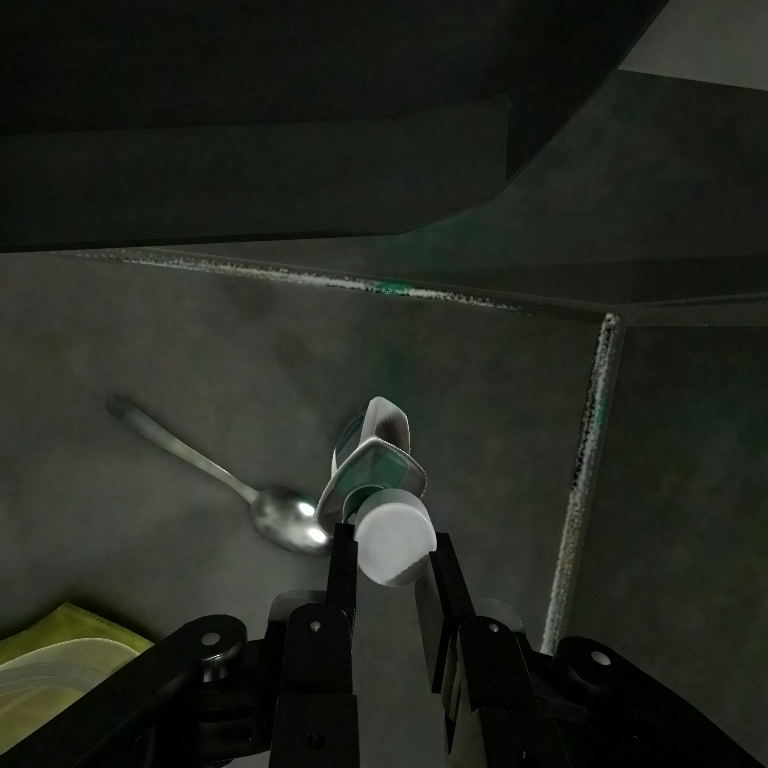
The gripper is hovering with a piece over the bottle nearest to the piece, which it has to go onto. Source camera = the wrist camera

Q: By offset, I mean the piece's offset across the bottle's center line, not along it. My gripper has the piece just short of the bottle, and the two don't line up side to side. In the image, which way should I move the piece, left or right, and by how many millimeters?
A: Left, 6.9 mm

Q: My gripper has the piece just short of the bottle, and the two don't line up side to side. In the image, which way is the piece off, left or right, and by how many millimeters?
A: Right, 6.9 mm

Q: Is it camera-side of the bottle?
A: Yes.

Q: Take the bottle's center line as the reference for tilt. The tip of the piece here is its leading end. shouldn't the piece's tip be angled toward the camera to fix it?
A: yes
